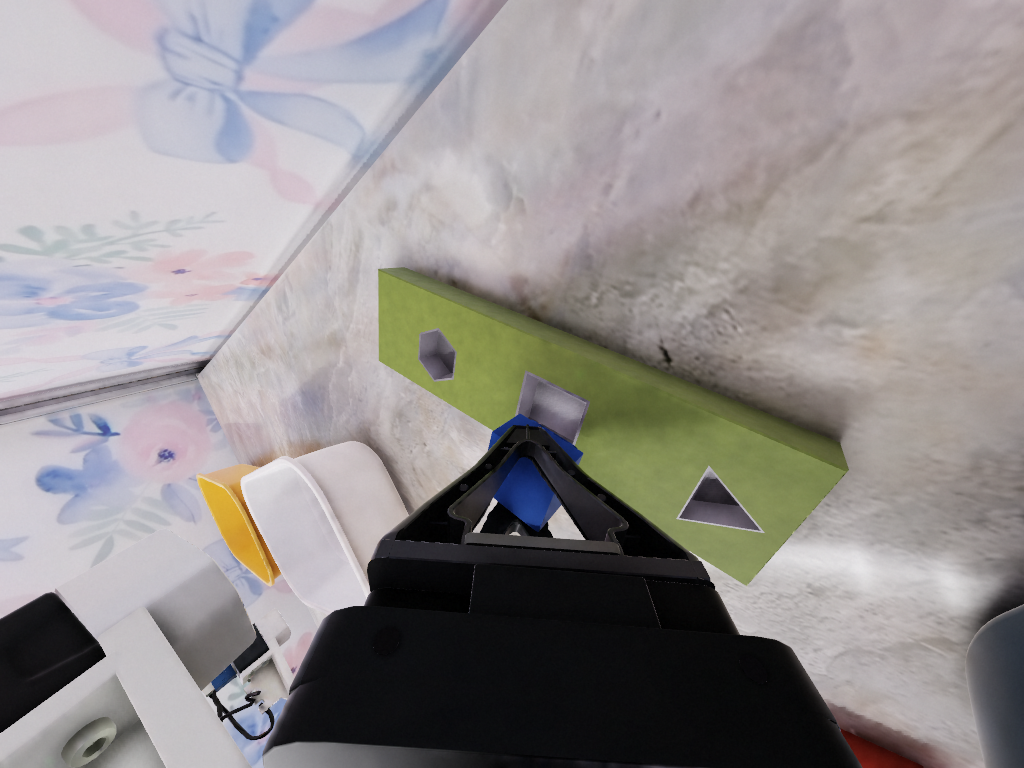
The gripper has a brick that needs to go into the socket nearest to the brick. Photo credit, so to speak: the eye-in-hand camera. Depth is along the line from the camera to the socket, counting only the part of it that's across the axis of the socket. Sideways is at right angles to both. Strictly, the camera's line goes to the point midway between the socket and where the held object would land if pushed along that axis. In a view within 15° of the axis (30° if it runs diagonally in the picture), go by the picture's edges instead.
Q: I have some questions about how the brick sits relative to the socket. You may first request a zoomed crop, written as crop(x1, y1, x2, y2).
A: crop(460, 340, 710, 590)
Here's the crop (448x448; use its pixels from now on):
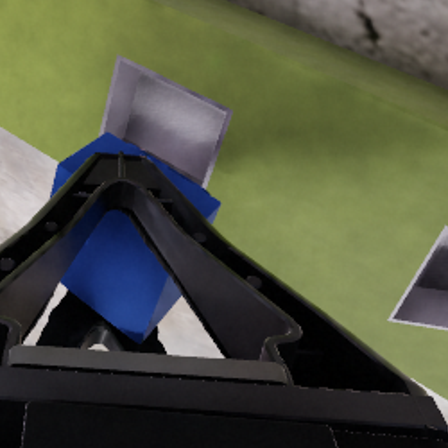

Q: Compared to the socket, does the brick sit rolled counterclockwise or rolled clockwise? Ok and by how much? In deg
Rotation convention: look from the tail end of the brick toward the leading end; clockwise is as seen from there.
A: Clockwise, 3°

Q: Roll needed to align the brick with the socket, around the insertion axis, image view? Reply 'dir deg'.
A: ccw 3

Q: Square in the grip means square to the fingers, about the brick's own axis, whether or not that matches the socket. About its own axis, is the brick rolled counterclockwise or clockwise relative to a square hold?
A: Clockwise

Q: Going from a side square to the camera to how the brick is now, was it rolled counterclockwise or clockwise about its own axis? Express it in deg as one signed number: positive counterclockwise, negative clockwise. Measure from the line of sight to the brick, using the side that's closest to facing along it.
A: 21

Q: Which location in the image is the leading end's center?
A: (154, 205)

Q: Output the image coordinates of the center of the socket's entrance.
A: (157, 136)

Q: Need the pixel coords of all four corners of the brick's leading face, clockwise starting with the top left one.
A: (123, 137), (217, 195), (184, 273), (100, 214)

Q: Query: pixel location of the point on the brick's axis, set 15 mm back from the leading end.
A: (121, 235)

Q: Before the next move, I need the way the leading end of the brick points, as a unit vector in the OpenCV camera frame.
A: [0.59, -0.31, 0.75]

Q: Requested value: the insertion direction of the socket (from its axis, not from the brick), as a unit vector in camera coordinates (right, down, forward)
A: [0.58, -0.30, 0.76]

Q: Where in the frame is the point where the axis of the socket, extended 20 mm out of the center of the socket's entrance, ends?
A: (117, 165)

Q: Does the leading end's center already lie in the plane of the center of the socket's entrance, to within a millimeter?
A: No

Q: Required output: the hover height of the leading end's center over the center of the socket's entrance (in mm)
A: 18 mm

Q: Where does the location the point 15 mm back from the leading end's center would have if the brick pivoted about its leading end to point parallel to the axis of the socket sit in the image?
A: (121, 235)

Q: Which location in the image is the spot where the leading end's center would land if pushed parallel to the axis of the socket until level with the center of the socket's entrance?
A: (187, 175)
